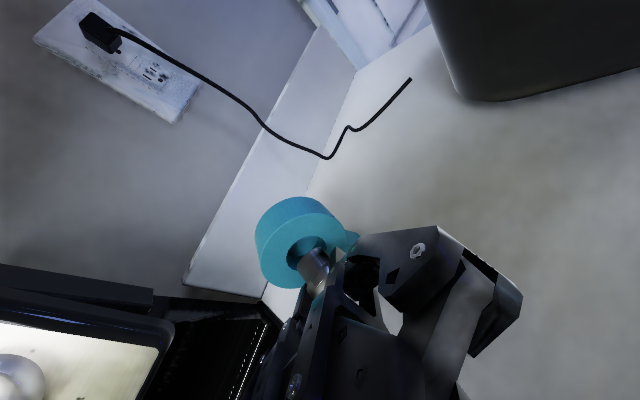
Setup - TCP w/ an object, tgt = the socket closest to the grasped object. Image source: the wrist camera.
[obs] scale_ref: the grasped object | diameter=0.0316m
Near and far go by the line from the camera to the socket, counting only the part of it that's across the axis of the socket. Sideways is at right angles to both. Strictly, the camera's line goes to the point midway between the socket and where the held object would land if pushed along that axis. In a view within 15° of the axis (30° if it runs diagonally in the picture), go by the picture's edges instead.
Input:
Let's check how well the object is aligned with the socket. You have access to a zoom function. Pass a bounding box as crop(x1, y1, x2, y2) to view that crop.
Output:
crop(260, 200, 360, 300)
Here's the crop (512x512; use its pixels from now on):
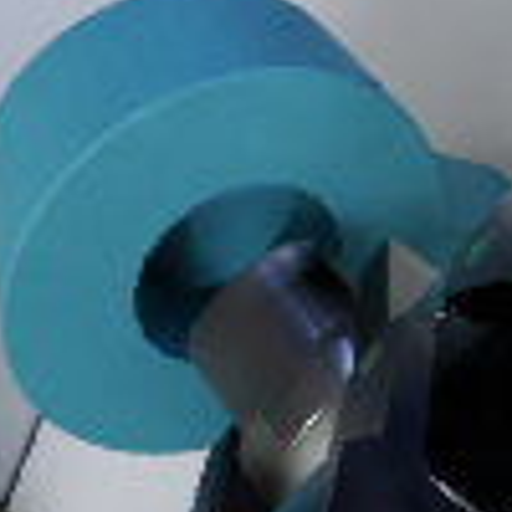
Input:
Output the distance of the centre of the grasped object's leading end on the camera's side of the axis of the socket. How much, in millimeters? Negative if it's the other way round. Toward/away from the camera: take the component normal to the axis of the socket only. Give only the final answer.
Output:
-0.1
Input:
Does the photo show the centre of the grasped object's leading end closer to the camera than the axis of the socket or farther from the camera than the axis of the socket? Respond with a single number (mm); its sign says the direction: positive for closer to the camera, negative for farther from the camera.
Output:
-0.1
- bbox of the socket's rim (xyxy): [134, 183, 340, 364]
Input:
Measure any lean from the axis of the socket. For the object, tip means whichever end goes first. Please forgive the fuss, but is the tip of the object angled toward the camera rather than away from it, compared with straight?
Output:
Yes
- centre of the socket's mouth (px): [241, 276]
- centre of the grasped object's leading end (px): [253, 298]
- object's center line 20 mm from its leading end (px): [337, 401]
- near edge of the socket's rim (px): [201, 202]
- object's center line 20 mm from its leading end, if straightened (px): [305, 393]
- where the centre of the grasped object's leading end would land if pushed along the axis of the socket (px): [241, 277]
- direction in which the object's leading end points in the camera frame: [-0.63, -0.58, 0.51]
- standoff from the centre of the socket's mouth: 5.2 mm
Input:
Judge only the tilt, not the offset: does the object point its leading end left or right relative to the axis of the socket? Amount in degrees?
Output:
left, 10 deg
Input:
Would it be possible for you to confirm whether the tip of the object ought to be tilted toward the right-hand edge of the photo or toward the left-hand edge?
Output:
It ought to be tilted toward the right-hand edge.
